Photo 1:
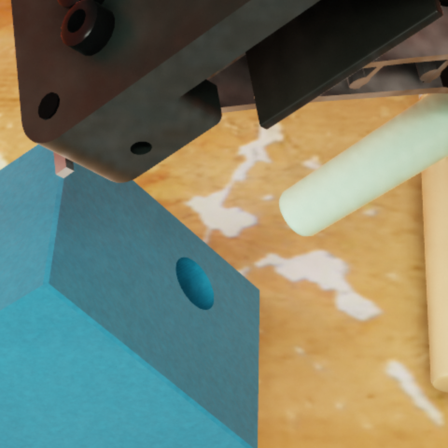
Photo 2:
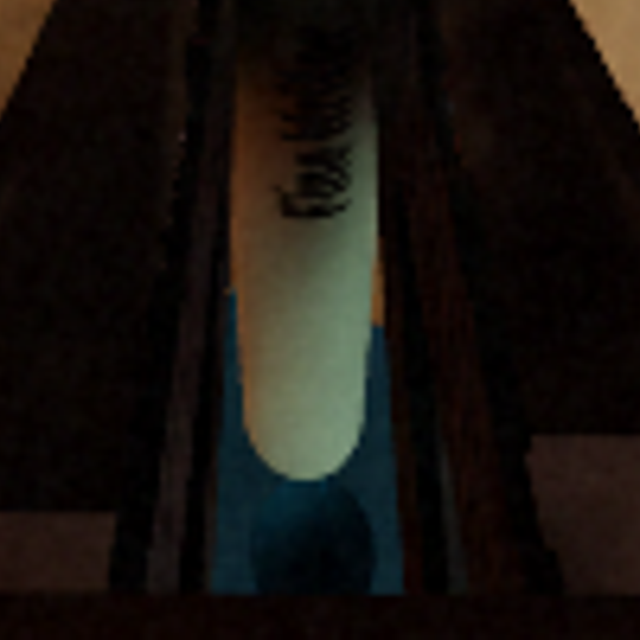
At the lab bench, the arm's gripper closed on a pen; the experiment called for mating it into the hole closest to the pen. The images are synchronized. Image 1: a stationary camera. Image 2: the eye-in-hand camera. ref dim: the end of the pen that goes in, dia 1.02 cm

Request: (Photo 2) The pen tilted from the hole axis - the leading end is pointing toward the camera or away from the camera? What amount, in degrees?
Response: away, 4.0°

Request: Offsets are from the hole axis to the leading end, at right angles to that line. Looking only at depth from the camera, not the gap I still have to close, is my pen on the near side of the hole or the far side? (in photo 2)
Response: It's on the near side.
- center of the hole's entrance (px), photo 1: (195, 283)
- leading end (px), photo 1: (294, 215)
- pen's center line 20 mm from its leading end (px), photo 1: (382, 160)
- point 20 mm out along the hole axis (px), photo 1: (280, 236)
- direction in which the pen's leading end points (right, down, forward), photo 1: [-0.64, 0.49, 0.60]
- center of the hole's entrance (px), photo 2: (312, 551)
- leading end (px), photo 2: (303, 413)
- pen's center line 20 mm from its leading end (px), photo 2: (304, 278)
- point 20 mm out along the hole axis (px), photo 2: (313, 419)
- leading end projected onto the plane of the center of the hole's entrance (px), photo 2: (302, 579)
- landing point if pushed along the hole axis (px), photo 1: (187, 275)

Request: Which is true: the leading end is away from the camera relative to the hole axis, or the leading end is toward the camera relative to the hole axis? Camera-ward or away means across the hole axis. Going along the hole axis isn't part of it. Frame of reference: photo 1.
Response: toward

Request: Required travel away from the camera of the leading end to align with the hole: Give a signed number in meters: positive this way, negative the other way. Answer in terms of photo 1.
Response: 0.001
